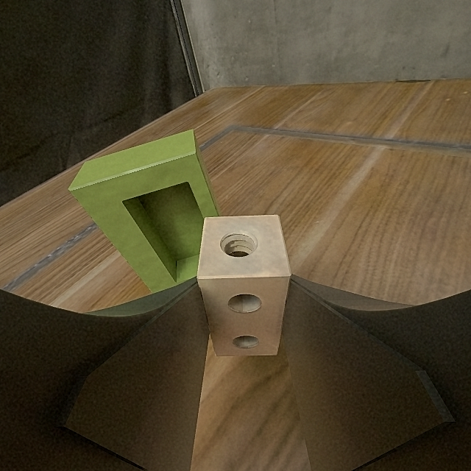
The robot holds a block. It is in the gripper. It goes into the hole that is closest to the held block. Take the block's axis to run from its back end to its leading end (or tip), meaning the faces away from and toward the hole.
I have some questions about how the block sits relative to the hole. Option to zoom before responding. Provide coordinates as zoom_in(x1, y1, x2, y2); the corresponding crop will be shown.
zoom_in(40, 40, 330, 330)
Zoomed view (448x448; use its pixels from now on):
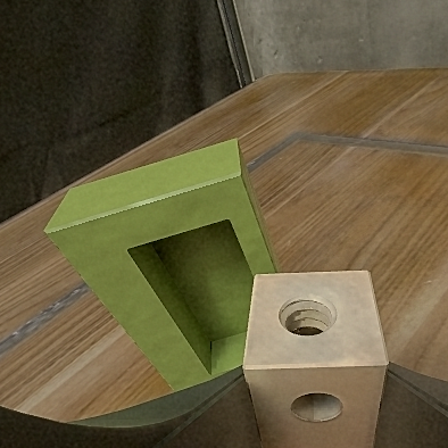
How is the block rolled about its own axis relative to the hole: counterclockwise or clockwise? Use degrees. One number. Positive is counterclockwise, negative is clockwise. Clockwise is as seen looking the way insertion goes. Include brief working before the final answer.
Across its leading end, its midline runs from [266, 350] to [362, 346]
Matched to the hole, that would run from [268, 355] to [361, 341]
So it's rolled about 11° clockwise
Final answer: -11
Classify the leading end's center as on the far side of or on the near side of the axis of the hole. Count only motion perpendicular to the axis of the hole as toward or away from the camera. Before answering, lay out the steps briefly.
Leading end at [314, 348], hole at [218, 309]
Gap along the axis ≈ 22.1 mm
Pushed straight in, it lands at [302, 301]
Its miss has a component of 2.8 px to the far side
Scale that way ≈ 2.17 px/mm
Offset = 2.8 / 2.17 = 1.3 mm
Final answer: Far side
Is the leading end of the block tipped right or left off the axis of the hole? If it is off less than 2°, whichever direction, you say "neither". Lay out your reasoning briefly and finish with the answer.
Leading end at [314, 348]
30 mm back along its center line: [317, 440]
If it were straight, that would be at [336, 437]
The difference has a component of 18.9 px left
At about 3.95 px/mm, that's 18.9 / 3.95 = 4.8 mm
Its back end leans asin(4.8 / 30) = 9° that way, so its leading end points right
Final answer: Right
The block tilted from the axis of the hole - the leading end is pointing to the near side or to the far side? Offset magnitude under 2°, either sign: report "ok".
ok
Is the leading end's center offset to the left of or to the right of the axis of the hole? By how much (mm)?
Right, 28.9 mm
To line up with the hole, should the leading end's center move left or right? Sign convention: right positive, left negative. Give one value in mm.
-28.9
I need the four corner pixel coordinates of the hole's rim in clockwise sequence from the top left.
[126, 249], [229, 218], [285, 353], [210, 375]
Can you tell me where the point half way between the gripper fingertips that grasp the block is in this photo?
[311, 367]
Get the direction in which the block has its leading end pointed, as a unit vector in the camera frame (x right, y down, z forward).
[-0.01, -0.68, 0.73]
